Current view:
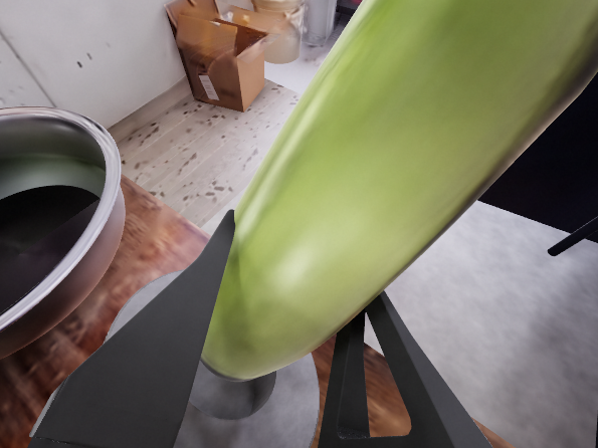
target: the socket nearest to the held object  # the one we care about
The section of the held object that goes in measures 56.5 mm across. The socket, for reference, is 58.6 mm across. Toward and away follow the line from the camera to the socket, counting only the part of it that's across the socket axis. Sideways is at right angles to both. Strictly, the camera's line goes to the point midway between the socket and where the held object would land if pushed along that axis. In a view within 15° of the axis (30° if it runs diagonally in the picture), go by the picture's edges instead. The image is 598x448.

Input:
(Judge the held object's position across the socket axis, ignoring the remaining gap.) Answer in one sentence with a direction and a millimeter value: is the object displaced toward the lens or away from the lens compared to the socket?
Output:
It is displaced 2 mm away from the lens.
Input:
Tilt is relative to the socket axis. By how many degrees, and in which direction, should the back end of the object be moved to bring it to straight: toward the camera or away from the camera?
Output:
2°, away from the camera
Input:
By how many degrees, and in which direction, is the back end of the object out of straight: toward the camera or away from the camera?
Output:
2°, toward the camera
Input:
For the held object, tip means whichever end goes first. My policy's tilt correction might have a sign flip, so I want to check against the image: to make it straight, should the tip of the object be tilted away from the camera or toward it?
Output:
The tip should be tilted toward the camera.
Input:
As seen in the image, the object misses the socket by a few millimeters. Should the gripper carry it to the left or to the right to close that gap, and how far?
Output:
To the right, 3 mm
